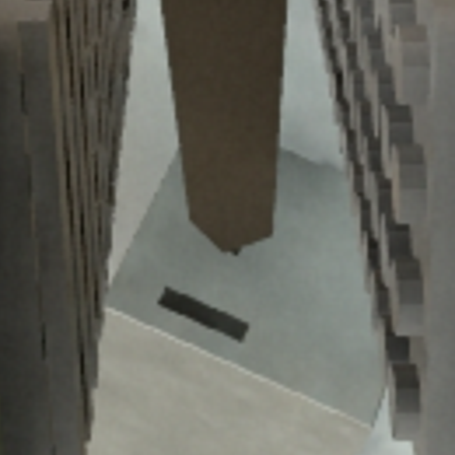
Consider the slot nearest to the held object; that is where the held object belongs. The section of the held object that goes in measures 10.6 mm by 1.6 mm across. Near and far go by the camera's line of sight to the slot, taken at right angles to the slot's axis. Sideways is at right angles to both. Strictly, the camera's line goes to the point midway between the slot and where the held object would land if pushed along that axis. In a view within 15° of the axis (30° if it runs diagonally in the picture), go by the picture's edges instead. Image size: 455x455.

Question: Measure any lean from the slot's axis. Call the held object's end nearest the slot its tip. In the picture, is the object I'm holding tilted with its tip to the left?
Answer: No
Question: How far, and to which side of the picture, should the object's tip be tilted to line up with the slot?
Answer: 11° to the left
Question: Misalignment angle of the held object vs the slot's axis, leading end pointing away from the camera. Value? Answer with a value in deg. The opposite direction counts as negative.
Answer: 15
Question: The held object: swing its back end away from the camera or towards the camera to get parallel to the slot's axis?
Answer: Away
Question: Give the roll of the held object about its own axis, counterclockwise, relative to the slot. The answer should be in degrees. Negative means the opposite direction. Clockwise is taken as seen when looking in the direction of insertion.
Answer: 25
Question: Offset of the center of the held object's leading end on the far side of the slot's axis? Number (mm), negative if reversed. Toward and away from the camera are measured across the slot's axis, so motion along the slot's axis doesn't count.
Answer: -0.7
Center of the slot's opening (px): [203, 314]
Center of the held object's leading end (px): [230, 247]
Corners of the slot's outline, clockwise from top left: [165, 285], [250, 323], [242, 342], [156, 304]
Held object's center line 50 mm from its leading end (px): [222, 24]
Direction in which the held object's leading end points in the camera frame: [0.03, 0.51, 0.86]
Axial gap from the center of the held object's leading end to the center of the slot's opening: 16.2 mm
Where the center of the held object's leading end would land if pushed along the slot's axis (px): [199, 317]
